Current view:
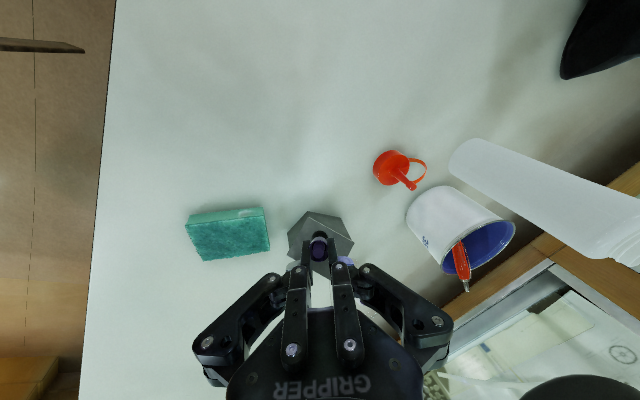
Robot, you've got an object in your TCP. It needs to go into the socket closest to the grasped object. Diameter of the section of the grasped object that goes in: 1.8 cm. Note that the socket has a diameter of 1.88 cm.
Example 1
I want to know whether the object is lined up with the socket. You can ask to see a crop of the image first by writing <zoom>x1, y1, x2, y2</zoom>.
<zoom>250, 180, 350, 280</zoom>
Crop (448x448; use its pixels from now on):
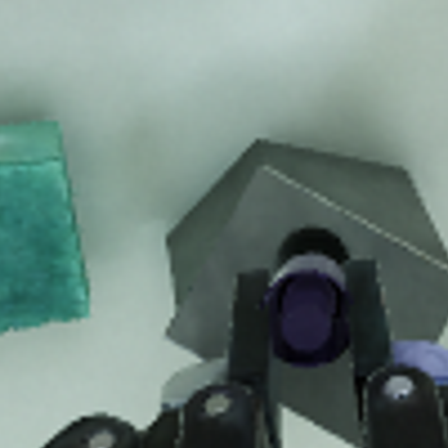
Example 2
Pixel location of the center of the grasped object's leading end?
(311, 288)
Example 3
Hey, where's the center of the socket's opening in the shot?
(312, 263)
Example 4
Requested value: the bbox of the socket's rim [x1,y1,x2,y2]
[275, 226, 349, 301]
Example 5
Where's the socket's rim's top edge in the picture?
(312, 226)
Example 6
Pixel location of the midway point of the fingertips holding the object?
(310, 302)
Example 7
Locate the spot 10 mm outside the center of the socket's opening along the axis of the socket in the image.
(311, 267)
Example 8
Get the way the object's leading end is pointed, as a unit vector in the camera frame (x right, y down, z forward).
[0.04, -0.03, 1.00]
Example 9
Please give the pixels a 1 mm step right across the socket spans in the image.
3.9
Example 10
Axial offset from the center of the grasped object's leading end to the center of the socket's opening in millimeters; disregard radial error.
Unclear from nearly end-on: about 30 to 54 mm. A look from the side would settle it.
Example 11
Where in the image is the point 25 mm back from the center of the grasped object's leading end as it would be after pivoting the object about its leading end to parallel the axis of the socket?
(307, 305)
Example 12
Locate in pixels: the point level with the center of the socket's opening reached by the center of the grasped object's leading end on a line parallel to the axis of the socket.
(316, 271)
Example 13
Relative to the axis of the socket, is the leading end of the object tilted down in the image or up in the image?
Up
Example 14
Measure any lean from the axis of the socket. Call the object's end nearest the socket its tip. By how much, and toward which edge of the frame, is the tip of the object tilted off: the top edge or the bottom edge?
7° toward the top edge
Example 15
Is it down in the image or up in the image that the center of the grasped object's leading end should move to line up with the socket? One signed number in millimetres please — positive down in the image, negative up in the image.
-2.0
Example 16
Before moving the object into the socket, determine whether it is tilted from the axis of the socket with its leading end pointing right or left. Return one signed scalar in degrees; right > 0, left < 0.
0
